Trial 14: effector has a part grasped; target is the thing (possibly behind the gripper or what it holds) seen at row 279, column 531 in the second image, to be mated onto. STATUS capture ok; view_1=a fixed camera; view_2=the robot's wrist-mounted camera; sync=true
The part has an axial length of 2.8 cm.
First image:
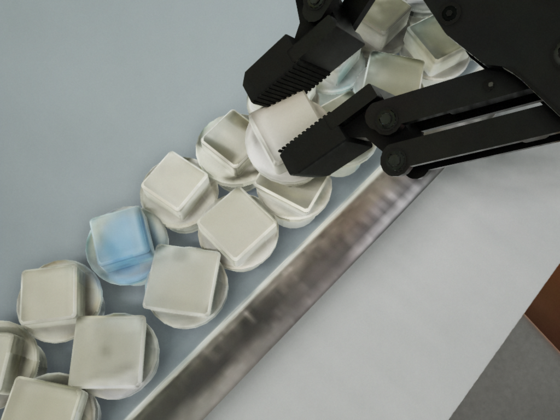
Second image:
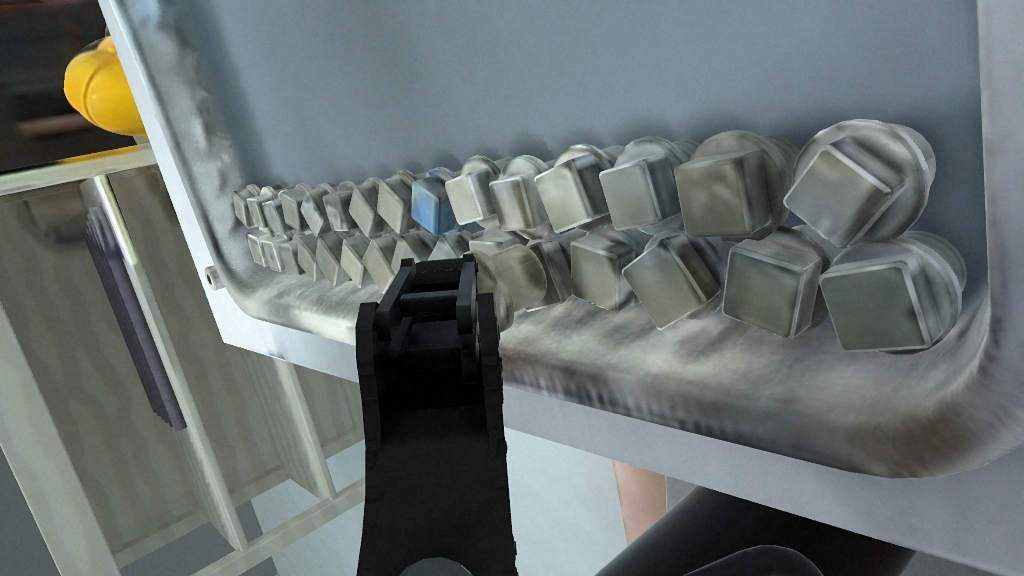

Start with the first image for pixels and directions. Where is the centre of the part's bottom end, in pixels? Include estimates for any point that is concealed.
[292, 158]
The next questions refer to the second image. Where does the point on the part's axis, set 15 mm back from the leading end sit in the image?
[491, 288]
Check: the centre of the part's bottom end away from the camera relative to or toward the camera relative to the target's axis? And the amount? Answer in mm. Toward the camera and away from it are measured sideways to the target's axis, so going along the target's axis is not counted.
toward, 3 mm
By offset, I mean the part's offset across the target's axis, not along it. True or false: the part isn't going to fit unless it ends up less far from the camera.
False
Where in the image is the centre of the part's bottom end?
[530, 271]
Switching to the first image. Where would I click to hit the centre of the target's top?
[295, 172]
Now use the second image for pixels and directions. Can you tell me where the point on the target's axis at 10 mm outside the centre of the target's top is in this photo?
[508, 289]
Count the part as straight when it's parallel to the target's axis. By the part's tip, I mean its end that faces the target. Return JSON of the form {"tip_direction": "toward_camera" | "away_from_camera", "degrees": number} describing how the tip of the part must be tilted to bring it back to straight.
{"tip_direction": "away_from_camera", "degrees": 10}
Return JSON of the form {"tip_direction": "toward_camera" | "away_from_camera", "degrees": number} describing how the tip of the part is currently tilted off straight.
{"tip_direction": "toward_camera", "degrees": 10}
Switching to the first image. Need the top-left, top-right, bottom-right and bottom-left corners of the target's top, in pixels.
[282, 134], [338, 161], [308, 213], [251, 183]
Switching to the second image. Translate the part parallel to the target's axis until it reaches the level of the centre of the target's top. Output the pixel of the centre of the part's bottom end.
[534, 269]
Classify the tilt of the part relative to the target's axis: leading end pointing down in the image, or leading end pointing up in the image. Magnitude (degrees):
up, 1°
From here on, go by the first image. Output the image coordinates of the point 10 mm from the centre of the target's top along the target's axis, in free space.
[295, 158]
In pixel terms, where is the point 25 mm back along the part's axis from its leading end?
[289, 130]
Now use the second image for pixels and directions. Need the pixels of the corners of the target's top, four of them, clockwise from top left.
[501, 255], [539, 241], [563, 304], [524, 313]
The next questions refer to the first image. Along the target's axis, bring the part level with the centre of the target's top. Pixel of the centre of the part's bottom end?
[292, 161]
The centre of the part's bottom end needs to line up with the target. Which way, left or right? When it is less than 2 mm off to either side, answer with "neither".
neither
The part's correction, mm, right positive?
1 mm
